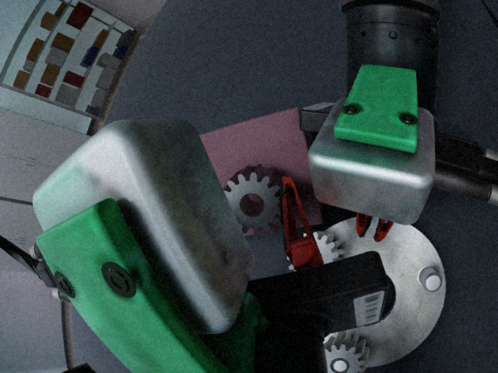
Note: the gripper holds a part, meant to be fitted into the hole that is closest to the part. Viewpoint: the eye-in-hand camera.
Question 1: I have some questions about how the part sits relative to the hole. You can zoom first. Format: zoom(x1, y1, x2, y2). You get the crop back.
zoom(210, 150, 320, 260)
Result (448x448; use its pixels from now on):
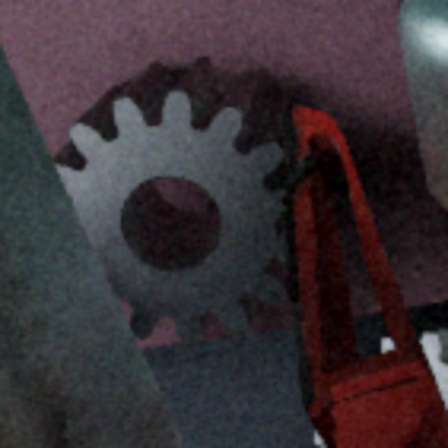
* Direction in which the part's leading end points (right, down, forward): [0.19, -0.29, 0.94]
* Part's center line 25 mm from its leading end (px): (171, 223)
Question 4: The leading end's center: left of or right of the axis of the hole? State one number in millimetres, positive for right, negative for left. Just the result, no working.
3.9
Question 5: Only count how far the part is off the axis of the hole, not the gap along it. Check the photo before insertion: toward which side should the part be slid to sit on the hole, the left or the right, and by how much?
The left, 3.9 mm
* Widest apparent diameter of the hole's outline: 234 px
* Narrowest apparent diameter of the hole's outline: 225 px
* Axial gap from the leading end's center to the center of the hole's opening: 7.8 mm
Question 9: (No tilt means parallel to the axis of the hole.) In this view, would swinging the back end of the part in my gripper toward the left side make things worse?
No
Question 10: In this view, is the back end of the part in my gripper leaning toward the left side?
No
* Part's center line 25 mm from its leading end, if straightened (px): (156, 186)
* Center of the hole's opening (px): (186, 180)
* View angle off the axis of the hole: 16°
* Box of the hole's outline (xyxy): [75, 62, 302, 294]
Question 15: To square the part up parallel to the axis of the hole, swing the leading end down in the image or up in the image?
Down
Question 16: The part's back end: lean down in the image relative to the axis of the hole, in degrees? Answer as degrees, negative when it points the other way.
13
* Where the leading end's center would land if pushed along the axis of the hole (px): (206, 169)
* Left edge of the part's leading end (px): (80, 173)
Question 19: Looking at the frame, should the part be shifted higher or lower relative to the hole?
Lower
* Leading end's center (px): (196, 173)
